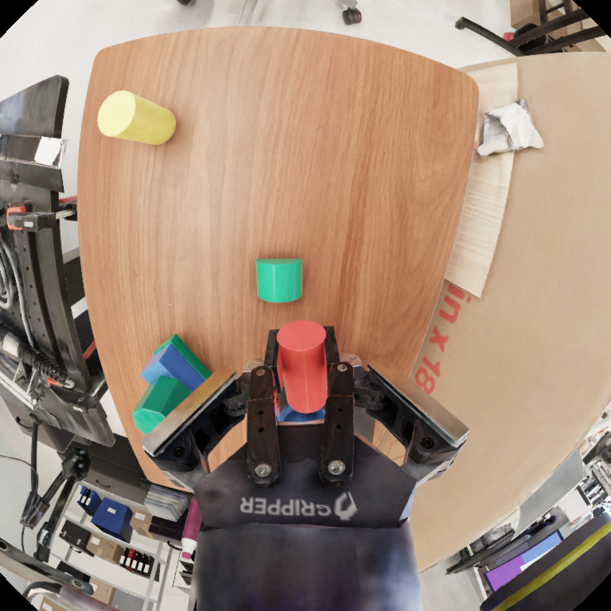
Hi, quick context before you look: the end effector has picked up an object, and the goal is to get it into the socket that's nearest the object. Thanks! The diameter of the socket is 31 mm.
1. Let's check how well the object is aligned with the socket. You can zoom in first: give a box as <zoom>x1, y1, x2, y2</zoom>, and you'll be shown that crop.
<zoom>190, 290, 380, 480</zoom>
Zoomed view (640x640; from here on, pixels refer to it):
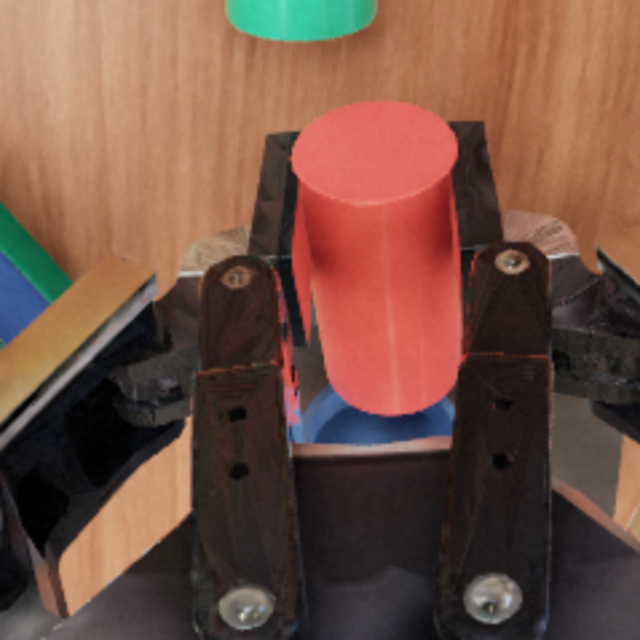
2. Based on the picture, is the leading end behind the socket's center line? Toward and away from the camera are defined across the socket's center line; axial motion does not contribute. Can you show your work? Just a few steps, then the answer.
Leading end at (393, 362), socket at (382, 438)
Gap along the axis ≈ 2.5 mm
Pushed straight in, it lands at (393, 368)
Its miss has a component of 70.8 px away from the viewer
Scale that way ≈ 3.93 px/mm
Offset = 70.8 / 3.93 = 18.0 mm
Answer: Yes
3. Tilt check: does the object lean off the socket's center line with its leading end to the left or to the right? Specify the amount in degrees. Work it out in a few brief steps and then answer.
Leading end at (393, 362)
50 mm back along its center line: (378, 193)
If it were straight, that would be at (406, 214)
The difference has a component of 30.0 px to the left
At about 5.46 px/mm, that's 30.0 / 5.46 = 5.5 mm
Its tail end leans asin(5.5 / 50) = 6° that way, so its leading end points to the right
Answer: 6° right
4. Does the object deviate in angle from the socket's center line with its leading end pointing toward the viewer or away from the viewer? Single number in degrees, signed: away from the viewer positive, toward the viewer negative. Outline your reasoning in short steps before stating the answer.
If it were straight, the object would be seen about 32° from end-on
It's seen about 39° from end-on
Its tail end leans 39 - 32 = 7° away from the viewer, so its leading end points toward the viewer
Answer: -7
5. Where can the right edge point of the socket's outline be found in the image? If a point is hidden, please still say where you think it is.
(455, 443)
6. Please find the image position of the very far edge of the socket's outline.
(387, 377)
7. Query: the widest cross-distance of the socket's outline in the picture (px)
146
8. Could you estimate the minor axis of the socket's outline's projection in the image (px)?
126
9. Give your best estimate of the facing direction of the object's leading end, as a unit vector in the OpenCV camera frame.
[0.06, 0.84, 0.54]
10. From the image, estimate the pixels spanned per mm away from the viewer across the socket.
4.1
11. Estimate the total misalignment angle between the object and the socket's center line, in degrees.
9
